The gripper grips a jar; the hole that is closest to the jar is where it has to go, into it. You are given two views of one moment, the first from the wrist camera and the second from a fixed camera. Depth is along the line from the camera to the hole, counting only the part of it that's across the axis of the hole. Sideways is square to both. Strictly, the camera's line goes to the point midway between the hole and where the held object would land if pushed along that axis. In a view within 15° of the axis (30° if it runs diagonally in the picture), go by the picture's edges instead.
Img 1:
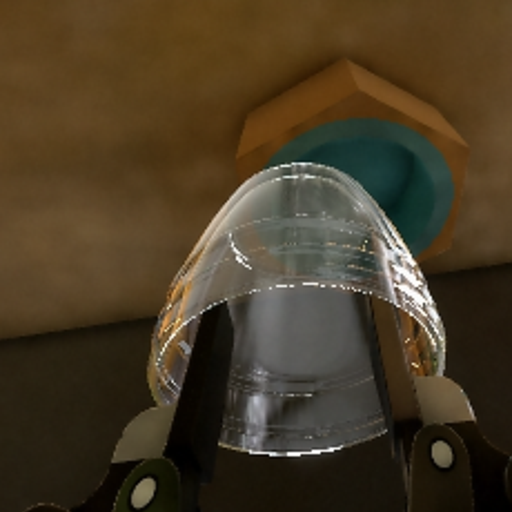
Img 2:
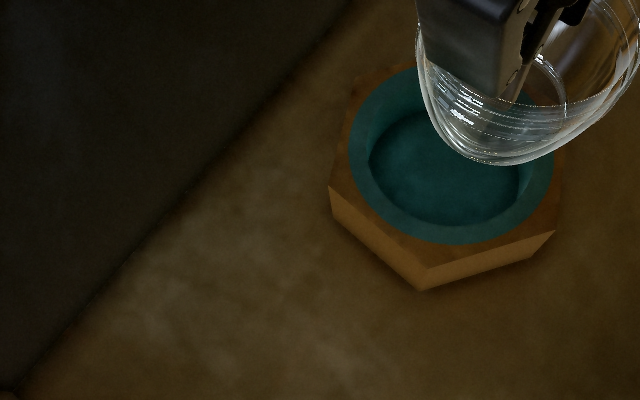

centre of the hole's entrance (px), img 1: [354, 209]
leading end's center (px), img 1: [301, 221]
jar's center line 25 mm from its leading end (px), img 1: [301, 267]
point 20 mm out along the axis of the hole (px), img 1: [361, 239]
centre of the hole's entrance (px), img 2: [449, 147]
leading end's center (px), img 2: [495, 106]
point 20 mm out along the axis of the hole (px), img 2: [455, 128]
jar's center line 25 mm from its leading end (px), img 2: [508, 76]
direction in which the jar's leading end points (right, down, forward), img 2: [0.05, 0.38, 0.92]
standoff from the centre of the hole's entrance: 12 mm
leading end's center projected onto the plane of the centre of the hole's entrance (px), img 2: [490, 118]
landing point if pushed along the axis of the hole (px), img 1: [301, 203]
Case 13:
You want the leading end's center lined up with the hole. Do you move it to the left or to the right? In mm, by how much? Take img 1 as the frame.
25 mm right
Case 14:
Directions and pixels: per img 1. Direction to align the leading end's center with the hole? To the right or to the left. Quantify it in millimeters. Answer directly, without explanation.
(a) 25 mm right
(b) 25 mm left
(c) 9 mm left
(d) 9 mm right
a
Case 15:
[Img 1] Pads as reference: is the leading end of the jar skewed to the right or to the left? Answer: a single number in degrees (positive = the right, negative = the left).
1
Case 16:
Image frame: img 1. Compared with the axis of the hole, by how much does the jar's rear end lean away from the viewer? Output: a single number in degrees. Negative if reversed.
-1
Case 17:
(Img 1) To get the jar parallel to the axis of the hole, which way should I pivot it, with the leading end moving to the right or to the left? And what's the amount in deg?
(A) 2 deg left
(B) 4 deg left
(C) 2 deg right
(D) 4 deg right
A
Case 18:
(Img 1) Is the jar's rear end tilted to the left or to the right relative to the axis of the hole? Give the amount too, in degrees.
2 deg left
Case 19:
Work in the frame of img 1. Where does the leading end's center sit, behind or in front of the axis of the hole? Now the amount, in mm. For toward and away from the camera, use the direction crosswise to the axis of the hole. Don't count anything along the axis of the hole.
8 mm in front
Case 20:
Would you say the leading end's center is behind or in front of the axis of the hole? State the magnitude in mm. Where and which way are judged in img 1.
8 mm in front
